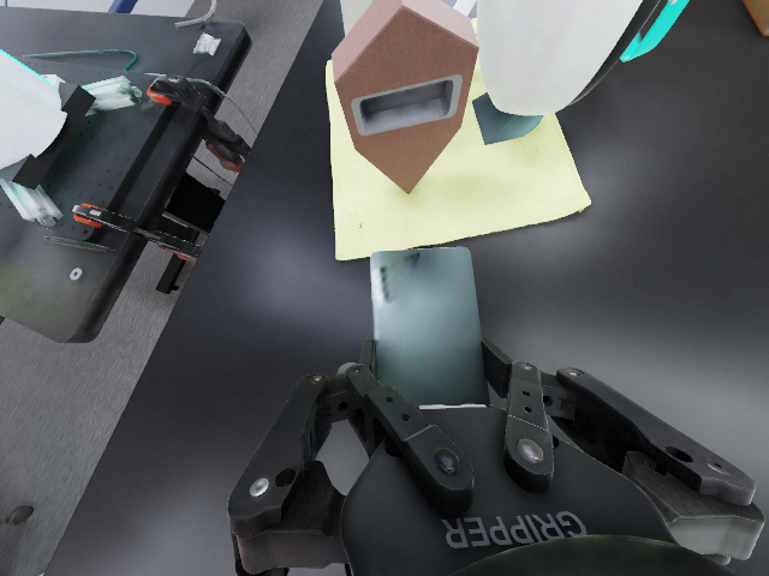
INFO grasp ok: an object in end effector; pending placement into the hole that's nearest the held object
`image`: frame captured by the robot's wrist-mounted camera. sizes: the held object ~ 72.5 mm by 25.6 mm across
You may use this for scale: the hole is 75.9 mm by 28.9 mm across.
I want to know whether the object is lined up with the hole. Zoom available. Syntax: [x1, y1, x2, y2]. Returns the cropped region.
[240, 0, 680, 440]
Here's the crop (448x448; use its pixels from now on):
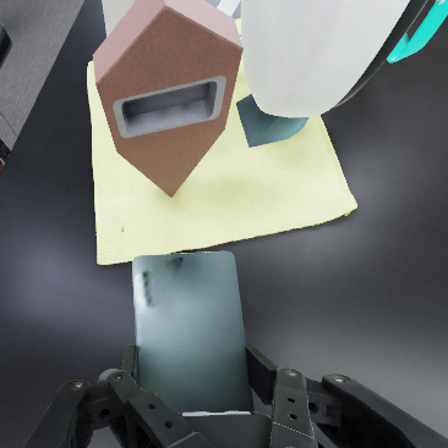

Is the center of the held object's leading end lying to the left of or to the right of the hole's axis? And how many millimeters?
left, 10.5 mm

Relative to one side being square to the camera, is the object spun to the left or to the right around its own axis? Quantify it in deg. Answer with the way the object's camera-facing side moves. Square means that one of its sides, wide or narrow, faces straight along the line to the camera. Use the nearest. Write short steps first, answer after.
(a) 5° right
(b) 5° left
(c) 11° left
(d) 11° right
Across its leading end, its midline runs from (135, 259) to (226, 254)
Square to the camera, that would run from (136, 262) to (228, 251)
So it's rolled about 11° to the right
Answer: d

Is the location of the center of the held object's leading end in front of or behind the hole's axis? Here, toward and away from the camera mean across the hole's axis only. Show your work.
Leading end at (181, 257), hole at (168, 110)
Gap along the axis ≈ 126.0 mm
Pushed straight in, it lands at (158, 123)
Its miss has a component of 9.3 px away from the viewer
Scale that way ≈ 1.12 px/mm
Offset = 9.3 / 1.12 = 8.3 mm
Answer: behind

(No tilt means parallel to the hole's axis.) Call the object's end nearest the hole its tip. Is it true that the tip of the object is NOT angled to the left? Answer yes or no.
yes

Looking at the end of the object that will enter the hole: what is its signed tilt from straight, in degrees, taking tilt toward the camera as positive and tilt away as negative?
3°

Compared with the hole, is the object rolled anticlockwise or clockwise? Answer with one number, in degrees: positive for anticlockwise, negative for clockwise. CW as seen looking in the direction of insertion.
-8
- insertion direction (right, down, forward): [-0.12, -0.96, 0.23]
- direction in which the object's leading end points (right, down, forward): [-0.06, -0.98, 0.16]
